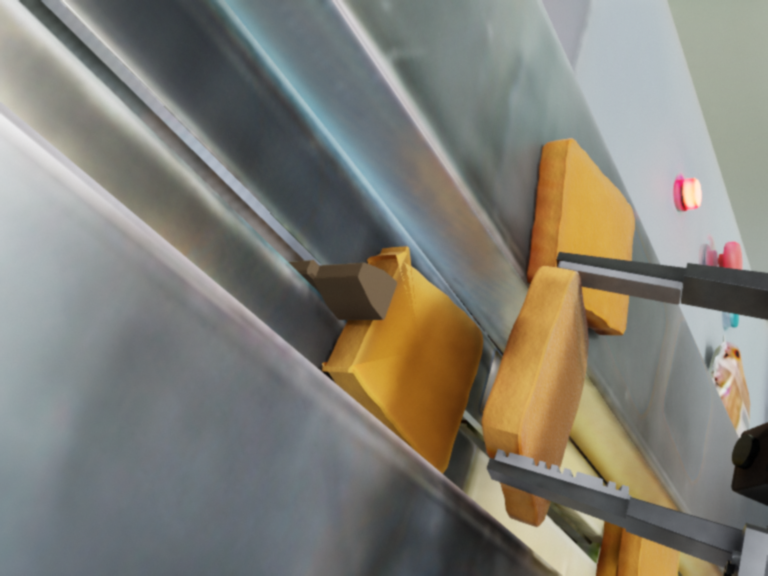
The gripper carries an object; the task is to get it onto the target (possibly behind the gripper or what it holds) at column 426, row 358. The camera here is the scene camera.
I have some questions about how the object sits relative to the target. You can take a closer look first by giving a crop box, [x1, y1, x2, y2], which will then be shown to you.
[230, 100, 620, 490]
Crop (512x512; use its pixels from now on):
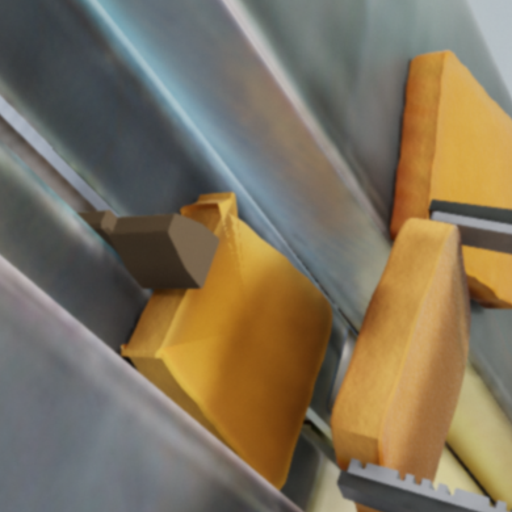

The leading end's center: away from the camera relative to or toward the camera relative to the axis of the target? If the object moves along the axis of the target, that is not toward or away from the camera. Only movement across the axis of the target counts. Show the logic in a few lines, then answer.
Leading end at (388, 379), target at (258, 339)
Gap along the axis ≈ 30.8 mm
Pushed straight on, it lands at (299, 374)
Its miss has a component of 42.5 px away from the camera
Scale that way ≈ 1.73 px/mm
Offset = 42.5 / 1.73 = 24.6 mm
Answer: away

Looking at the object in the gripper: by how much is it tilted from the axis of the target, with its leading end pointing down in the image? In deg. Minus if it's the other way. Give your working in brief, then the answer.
Leading end at (388, 379)
10 mm back along its center line: (421, 387)
If it were straight, that would be at (420, 381)
The difference has a component of 6.5 px down in the image
At about 3.46 px/mm, that's 6.5 / 3.46 = 1.9 mm
Its rear end leans asin(1.9 / 10) = 11° that way, so its leading end points up in the image
Answer: -11

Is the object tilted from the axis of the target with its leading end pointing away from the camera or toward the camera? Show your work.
If it were straight, the object would be seen about 64° from end-on
It's seen about 77° from end-on
Its rear end leans 77 - 64 = 13° away from the camera, so its leading end points toward the camera
Answer: toward

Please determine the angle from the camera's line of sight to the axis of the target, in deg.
57

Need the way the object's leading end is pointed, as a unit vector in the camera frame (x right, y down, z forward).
[-0.89, -0.18, 0.42]

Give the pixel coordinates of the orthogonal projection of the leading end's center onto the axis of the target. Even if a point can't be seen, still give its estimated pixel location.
(350, 343)
